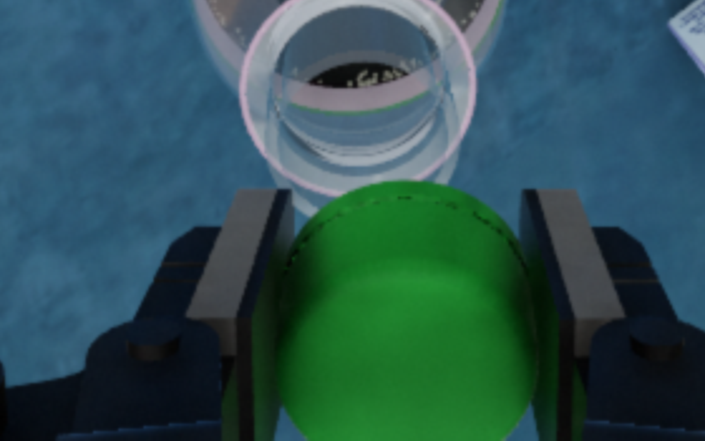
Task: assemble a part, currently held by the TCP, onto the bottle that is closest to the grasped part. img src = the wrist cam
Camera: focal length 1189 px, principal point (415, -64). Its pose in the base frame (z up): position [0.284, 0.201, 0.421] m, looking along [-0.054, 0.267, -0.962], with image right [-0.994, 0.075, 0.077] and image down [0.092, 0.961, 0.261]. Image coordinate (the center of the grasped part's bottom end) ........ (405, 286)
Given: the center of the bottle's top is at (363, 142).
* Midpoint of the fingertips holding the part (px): (407, 281)
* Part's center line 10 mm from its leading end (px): (406, 339)
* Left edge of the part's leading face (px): (283, 295)
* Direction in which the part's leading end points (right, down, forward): [-0.01, -0.34, 0.94]
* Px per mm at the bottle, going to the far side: 7.3
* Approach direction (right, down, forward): [-0.08, -0.26, 0.96]
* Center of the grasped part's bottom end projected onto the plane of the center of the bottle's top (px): (401, 253)
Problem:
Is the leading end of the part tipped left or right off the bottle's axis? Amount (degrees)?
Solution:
4° right
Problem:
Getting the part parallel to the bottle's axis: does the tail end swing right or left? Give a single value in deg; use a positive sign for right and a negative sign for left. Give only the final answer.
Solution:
4
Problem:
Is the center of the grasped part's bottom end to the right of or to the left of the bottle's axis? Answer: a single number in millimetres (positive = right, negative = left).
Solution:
3.4
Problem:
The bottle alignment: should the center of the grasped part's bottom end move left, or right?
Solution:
Left
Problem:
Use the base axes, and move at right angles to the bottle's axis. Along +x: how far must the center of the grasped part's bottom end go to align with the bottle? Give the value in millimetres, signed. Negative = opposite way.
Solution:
3.7
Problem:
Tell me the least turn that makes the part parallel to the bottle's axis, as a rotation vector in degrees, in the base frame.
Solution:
[5, -4, 0]
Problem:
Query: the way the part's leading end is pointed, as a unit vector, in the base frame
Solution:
[-0.07, -0.08, -0.99]
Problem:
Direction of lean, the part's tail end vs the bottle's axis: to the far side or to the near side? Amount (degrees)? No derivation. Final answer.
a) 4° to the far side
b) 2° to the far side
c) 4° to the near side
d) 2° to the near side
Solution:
a
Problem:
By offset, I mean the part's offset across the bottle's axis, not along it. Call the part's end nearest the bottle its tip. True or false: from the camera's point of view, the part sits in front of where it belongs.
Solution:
False
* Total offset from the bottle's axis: 16.7 mm
